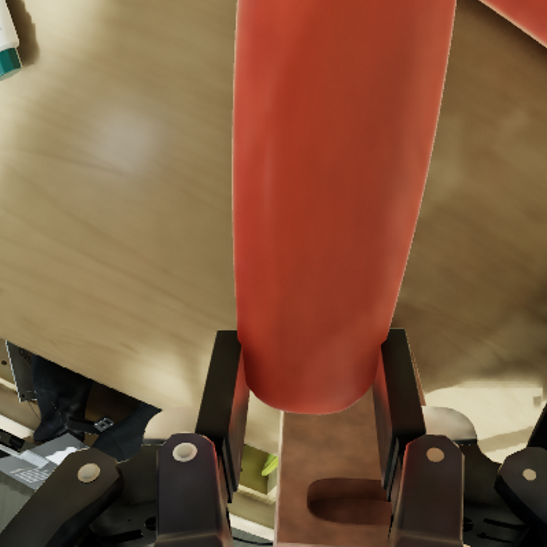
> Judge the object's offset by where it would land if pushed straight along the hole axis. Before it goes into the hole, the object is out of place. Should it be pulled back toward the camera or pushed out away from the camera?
Pulled back
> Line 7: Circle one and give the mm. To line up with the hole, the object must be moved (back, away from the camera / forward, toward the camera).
Forward, toward the camera, 7 mm
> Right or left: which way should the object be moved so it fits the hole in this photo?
right
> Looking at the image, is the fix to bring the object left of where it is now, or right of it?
The fix is to bring it right.
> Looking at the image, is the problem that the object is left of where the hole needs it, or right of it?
It's left of it.
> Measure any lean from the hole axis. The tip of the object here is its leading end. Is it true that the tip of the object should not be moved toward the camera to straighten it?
Yes
